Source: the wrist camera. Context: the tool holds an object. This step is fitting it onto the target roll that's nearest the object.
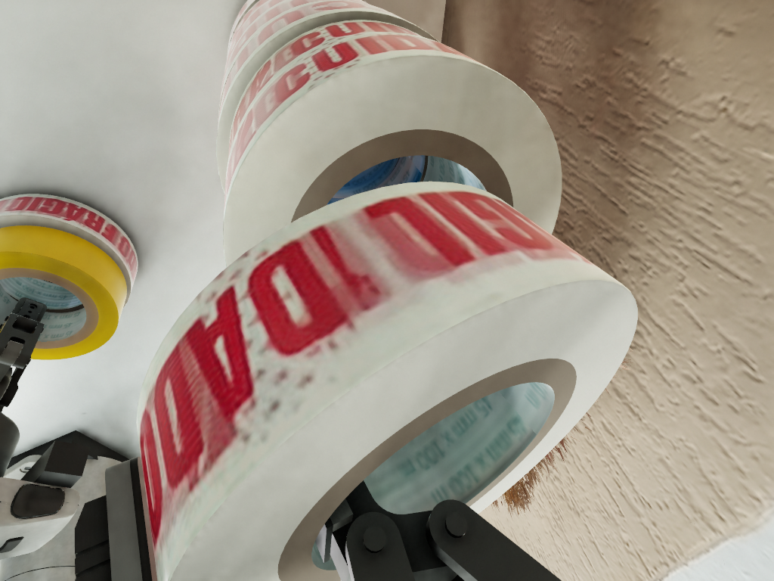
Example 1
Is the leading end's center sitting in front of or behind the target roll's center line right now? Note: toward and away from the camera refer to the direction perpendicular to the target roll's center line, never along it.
Behind

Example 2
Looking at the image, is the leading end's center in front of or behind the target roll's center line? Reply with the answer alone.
Behind

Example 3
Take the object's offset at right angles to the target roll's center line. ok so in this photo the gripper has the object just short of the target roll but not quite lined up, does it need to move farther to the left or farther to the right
farther to the right

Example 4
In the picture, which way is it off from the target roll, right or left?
left

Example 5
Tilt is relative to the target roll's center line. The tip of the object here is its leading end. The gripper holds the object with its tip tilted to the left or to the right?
The tip is tilted to the left.

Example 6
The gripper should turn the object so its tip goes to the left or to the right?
So the tip goes to the right.

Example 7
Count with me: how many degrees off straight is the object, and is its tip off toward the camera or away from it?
6.9 degrees, toward the camera.

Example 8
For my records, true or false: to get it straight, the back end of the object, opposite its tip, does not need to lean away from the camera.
True

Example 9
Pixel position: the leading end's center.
(372, 369)

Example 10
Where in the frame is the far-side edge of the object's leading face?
(409, 438)

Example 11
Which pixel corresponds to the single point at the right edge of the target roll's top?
(563, 182)

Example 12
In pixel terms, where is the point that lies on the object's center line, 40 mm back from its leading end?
(438, 471)

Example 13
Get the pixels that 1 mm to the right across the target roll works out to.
2.4

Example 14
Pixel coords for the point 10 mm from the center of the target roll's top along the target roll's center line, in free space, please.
(413, 262)

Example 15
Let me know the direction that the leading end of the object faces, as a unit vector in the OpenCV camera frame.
[-0.49, -0.60, 0.63]

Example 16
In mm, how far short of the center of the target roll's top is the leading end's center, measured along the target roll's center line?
44 mm

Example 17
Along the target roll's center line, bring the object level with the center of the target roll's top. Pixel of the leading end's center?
(347, 289)

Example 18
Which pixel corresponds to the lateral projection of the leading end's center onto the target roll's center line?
(445, 322)
